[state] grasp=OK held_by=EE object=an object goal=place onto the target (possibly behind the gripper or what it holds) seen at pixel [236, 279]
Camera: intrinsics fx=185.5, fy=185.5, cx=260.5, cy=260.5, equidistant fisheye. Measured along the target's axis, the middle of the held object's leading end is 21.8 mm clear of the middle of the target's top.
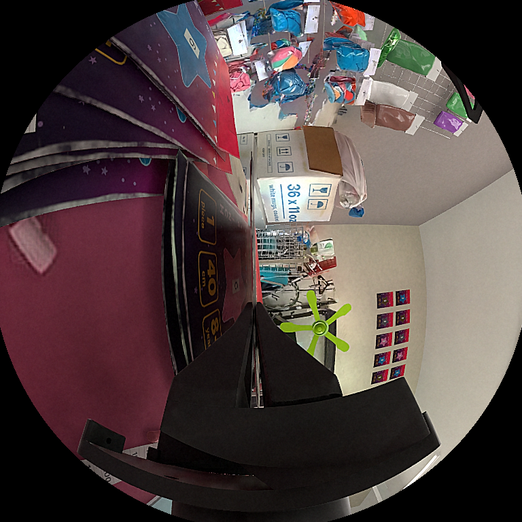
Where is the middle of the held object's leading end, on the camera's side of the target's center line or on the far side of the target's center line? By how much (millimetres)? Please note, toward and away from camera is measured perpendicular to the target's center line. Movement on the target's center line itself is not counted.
Can't tell exactly from this view: somewhere between 13.0 mm to the camera's side and 7.0 mm to the far side. A closer look or another angle would help.
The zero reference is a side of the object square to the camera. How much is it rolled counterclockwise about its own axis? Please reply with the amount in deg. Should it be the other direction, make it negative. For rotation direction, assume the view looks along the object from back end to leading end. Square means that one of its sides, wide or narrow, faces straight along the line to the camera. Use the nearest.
3
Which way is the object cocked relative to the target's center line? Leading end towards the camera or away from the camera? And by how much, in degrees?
Towards, 8°
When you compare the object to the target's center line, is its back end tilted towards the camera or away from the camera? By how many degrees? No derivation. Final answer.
Away, 8°
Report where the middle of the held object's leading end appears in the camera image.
(253, 278)
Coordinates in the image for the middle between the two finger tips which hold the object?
(254, 309)
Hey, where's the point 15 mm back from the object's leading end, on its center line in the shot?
(267, 278)
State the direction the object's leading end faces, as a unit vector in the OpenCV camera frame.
[-1.00, 0.02, -0.03]
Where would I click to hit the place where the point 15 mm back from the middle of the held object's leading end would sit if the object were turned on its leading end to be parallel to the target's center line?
(267, 278)
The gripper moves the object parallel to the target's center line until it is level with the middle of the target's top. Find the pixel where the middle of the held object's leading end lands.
(234, 279)
